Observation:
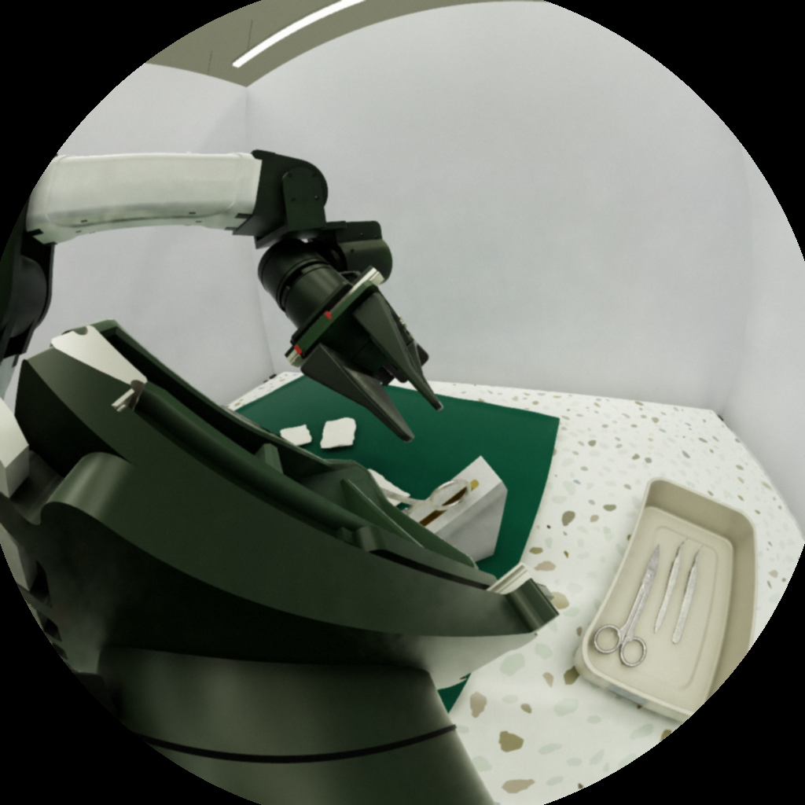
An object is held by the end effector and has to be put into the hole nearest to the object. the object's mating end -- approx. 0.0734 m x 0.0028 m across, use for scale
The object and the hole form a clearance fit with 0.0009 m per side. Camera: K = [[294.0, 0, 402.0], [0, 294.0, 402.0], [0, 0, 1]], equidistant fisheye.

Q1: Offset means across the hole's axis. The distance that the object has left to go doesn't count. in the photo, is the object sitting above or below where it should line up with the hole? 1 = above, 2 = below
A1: 2
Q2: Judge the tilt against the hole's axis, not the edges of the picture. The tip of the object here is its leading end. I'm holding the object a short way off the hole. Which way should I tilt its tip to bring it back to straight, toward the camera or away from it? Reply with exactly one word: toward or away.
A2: away
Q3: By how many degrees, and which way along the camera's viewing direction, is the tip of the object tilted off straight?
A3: 13.8° toward the camera
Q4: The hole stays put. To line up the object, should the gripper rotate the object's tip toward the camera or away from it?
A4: Rotate the tip 13.8° away from the camera.
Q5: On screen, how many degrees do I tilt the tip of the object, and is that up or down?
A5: 9.4°, up
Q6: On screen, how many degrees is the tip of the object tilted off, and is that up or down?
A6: 9.4°, down
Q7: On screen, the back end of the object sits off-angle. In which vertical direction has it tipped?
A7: Up
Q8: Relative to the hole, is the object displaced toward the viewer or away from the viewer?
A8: Toward the viewer
